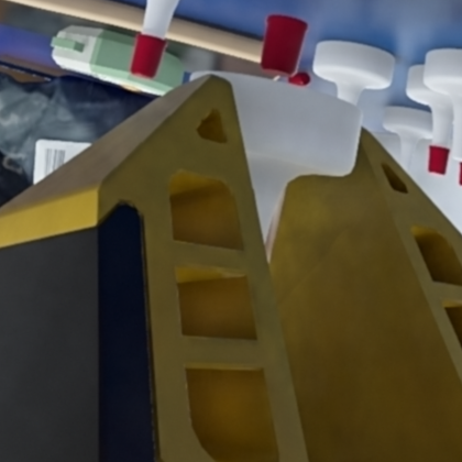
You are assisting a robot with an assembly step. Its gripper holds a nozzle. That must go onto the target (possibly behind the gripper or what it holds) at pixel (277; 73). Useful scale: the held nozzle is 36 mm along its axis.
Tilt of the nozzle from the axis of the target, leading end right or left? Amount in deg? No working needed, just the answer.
0°
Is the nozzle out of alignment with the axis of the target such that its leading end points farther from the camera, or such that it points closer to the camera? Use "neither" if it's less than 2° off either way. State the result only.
neither
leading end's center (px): x=276, y=94
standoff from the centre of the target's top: 4 mm
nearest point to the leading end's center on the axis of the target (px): x=272, y=96
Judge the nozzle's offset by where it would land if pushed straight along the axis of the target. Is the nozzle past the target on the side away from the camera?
No
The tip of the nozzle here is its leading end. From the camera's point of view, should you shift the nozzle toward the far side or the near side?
The far side
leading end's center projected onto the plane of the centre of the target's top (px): x=280, y=70
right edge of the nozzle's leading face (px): x=362, y=113
